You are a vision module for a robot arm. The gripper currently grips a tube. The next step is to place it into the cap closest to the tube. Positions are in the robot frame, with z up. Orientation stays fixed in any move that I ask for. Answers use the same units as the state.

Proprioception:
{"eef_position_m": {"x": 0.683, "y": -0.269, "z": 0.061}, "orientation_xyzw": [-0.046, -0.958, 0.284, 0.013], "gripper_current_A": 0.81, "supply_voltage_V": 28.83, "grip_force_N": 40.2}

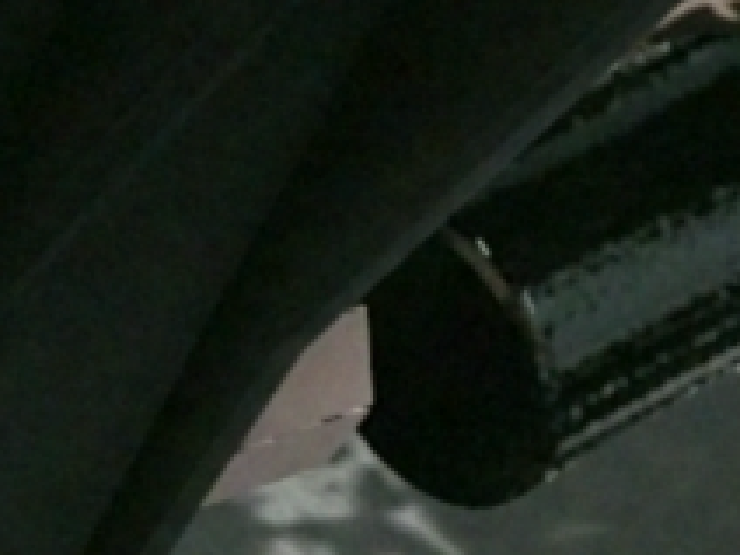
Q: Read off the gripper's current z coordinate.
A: 0.061 m
